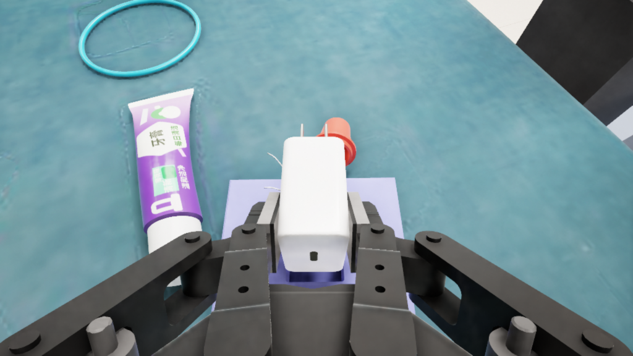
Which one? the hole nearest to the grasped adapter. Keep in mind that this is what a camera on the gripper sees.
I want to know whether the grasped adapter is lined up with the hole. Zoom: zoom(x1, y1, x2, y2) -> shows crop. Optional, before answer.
zoom(220, 150, 370, 300)
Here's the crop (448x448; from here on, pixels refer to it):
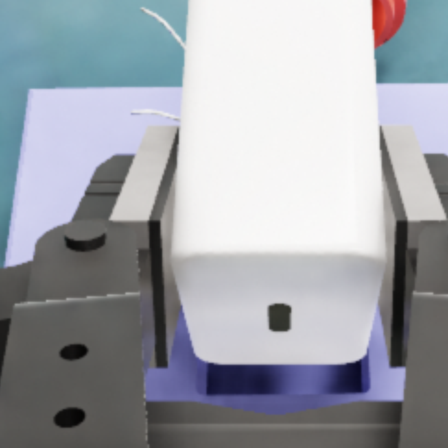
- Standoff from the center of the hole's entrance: 4.5 mm

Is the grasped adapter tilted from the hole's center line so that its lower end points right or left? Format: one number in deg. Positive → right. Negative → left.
-1
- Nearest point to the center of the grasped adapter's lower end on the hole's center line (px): (281, 245)
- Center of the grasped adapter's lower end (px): (281, 232)

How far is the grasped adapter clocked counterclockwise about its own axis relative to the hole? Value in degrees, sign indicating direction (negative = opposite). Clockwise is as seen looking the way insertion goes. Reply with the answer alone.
-1

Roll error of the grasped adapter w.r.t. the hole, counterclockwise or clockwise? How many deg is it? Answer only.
1 deg clockwise

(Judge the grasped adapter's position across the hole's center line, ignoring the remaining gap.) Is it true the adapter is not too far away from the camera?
No

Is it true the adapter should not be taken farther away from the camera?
Yes

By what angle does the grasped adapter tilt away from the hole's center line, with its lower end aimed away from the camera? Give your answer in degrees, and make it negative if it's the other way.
-4

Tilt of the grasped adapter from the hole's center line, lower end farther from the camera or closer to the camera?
Closer
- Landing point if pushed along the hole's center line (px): (281, 240)
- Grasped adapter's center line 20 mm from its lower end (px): (280, 183)
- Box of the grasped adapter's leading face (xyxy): [206, 117, 354, 366]
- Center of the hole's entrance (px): (282, 253)
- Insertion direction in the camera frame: [0.01, 0.49, 0.87]
